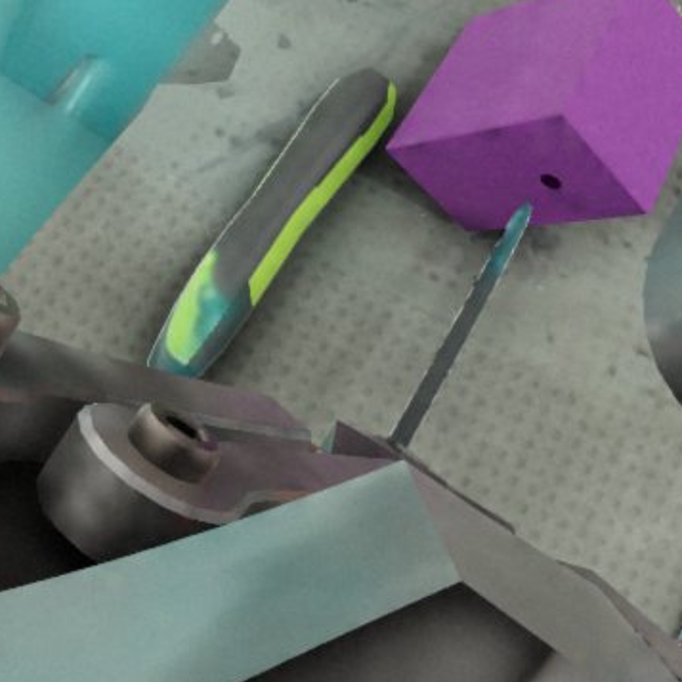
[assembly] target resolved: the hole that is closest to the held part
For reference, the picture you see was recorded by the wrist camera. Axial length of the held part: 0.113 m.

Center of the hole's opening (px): (550, 181)
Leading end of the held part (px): (527, 205)
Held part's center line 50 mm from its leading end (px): (422, 400)
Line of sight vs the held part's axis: 51°
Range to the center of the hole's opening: 19.9 cm
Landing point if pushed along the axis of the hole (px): (540, 181)
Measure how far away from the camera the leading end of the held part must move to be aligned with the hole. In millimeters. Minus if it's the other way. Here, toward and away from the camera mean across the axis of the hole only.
-2
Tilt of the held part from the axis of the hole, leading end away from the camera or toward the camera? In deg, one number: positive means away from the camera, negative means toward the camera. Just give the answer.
10
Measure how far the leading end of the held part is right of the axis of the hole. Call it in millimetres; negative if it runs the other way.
-2
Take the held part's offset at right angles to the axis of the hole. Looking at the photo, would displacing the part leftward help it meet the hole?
No
